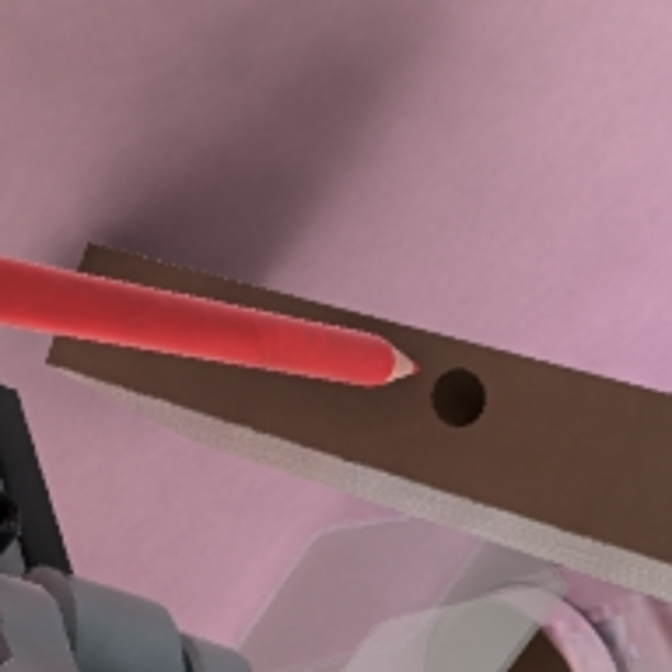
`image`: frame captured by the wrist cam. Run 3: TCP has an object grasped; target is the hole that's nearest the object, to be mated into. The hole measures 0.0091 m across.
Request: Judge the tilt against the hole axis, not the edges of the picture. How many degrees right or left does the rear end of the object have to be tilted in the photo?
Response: 11° right.
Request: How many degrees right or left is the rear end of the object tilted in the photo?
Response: 11° left.
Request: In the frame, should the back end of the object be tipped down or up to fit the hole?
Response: up
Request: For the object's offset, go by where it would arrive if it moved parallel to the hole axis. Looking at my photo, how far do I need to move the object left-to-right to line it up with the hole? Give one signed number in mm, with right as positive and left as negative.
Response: +4 mm
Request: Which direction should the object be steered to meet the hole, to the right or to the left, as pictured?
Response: It should be steered to the right.
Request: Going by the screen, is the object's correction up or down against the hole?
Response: The correction is down on the screen.
